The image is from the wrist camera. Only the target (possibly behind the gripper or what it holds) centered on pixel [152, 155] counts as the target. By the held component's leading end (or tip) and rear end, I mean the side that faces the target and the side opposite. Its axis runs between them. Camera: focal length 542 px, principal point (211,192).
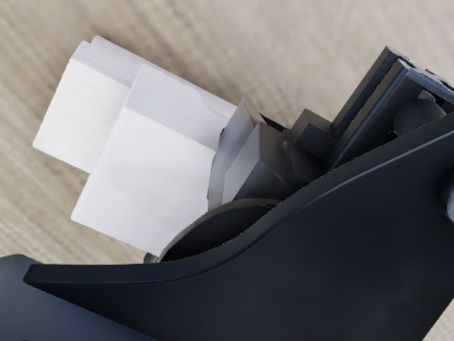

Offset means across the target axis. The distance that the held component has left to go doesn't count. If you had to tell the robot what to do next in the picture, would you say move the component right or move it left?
I'd say move it left.
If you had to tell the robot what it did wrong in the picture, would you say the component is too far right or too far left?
I'd say it's too far right.
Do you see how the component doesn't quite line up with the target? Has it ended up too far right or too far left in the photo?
It's ended up too far right.
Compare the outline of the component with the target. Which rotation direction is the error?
Counterclockwise
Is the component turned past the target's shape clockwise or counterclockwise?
counterclockwise
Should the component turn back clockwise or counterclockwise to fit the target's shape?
clockwise
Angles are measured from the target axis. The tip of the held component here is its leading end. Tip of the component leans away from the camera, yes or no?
Yes
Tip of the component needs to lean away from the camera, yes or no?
No
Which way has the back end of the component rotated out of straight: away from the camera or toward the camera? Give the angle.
Toward the camera, 3.4°
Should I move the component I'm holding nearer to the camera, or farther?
I should move it farther.
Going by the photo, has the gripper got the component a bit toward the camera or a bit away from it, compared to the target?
A bit toward the camera, 3.3 mm.
